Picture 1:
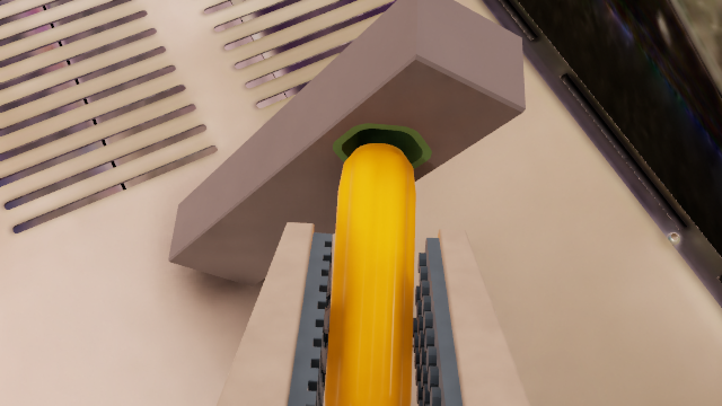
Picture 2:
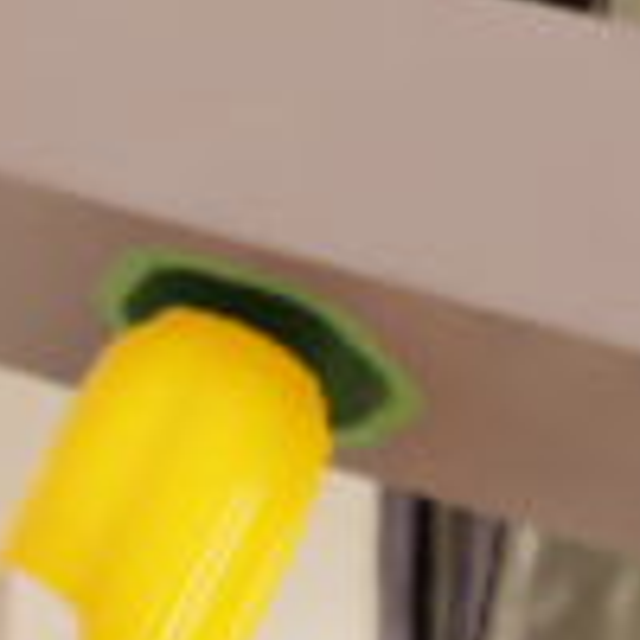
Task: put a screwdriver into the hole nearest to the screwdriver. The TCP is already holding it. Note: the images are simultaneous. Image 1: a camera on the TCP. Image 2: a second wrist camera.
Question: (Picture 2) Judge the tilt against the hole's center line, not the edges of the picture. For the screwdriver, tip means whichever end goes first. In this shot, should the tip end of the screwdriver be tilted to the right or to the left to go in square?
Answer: It should be tilted to the left.
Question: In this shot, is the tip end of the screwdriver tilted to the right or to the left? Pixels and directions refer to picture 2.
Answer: It's tilted to the right.
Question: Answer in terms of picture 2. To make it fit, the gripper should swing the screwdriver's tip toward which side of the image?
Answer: Left
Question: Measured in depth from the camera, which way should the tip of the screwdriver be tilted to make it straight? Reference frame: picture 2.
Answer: Away from the camera
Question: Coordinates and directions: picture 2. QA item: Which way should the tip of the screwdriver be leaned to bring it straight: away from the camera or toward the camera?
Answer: The tip should be leaned 3° away from the camera.
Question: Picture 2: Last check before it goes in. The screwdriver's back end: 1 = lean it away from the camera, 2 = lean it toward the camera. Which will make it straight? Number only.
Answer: 2
